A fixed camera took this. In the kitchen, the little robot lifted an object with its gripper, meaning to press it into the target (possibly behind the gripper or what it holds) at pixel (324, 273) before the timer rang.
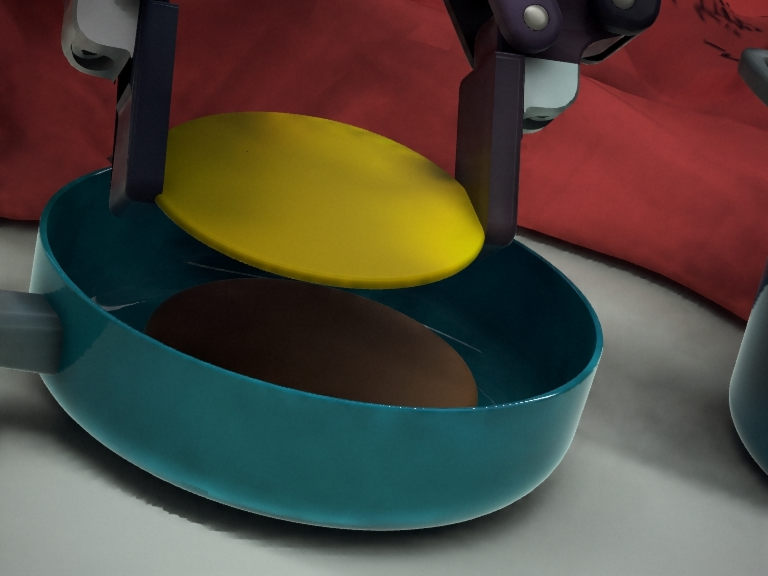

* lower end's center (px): (314, 200)
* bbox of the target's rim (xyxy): [47, 159, 595, 412]
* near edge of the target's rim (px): (296, 395)
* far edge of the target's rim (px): (345, 177)
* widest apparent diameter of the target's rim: 561 px
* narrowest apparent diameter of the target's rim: 222 px
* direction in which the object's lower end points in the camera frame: [-0.23, 0.85, 0.47]
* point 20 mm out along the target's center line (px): (346, 180)
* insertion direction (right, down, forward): [-0.23, 0.89, 0.39]
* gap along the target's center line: 17 mm
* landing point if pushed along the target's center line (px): (295, 281)

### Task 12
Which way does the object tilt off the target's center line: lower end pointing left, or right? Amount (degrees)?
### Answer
1 degree left

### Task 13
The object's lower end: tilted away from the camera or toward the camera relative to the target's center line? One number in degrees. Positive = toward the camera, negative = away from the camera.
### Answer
-5

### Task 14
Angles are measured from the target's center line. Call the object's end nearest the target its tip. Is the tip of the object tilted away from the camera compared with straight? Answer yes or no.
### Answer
yes

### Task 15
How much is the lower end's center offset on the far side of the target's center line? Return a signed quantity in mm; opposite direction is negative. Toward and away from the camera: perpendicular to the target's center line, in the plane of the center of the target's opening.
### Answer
-7

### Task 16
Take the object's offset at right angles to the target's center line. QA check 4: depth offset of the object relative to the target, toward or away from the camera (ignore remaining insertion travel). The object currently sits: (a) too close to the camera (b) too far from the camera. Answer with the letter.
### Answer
a
